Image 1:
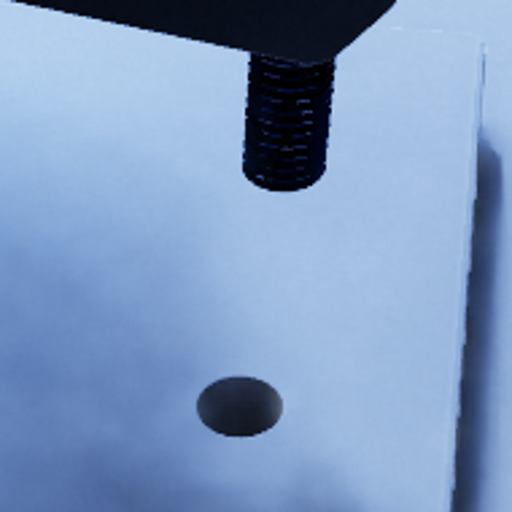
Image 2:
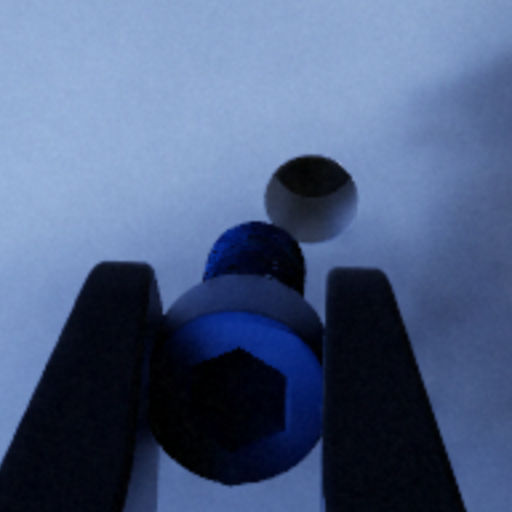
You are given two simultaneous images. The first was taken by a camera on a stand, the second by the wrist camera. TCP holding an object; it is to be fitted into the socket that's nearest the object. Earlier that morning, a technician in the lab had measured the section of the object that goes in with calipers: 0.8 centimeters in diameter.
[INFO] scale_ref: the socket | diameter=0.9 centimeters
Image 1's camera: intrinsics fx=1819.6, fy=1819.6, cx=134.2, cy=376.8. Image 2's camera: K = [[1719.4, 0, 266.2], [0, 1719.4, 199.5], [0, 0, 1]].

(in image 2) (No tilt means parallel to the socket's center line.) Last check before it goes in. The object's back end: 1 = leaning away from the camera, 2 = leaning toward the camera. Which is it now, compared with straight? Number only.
2
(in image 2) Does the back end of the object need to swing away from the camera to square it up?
Yes
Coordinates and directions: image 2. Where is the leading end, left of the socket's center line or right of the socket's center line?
left
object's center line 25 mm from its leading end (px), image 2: [238, 381]
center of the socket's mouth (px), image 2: [311, 200]
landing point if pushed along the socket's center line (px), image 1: [279, 379]
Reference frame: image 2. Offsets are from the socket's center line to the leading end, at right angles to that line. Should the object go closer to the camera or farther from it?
Farther
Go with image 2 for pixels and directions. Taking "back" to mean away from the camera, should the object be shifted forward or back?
back
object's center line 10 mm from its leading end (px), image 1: [290, 82]
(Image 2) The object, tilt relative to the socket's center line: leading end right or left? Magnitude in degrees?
right, 1°
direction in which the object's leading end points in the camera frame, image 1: [-0.01, 0.72, 0.69]
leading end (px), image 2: [256, 266]
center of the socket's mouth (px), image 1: [240, 405]
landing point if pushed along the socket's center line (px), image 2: [268, 162]
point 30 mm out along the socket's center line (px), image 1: [240, 180]
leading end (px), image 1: [283, 168]
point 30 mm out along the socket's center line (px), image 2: [308, 318]
